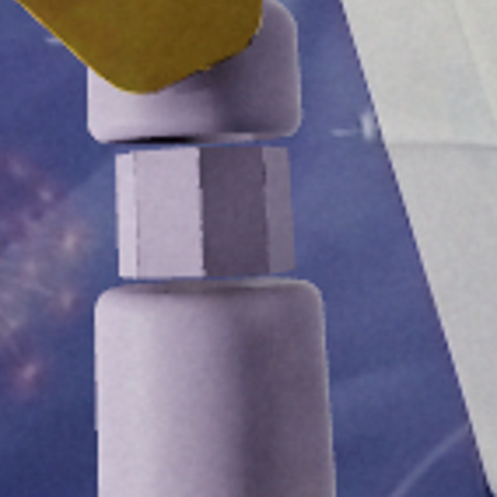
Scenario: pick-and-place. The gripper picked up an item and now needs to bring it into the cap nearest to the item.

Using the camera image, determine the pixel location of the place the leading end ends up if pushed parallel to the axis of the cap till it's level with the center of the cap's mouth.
(201, 137)

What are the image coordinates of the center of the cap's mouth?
(196, 138)

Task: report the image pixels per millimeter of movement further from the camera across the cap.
0.5

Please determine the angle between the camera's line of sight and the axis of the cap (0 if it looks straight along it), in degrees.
87

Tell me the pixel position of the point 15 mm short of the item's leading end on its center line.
(208, 314)

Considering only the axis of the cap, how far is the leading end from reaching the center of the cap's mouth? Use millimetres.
1.4 mm

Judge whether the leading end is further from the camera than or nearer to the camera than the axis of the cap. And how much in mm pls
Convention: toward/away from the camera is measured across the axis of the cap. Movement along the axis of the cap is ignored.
Hard to tell from this view: probably between 20.0 mm nearer and 9.0 mm further. I'd look again from closer, or from another side.

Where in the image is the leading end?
(201, 152)

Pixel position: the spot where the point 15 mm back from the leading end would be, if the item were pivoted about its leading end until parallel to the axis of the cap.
(208, 314)
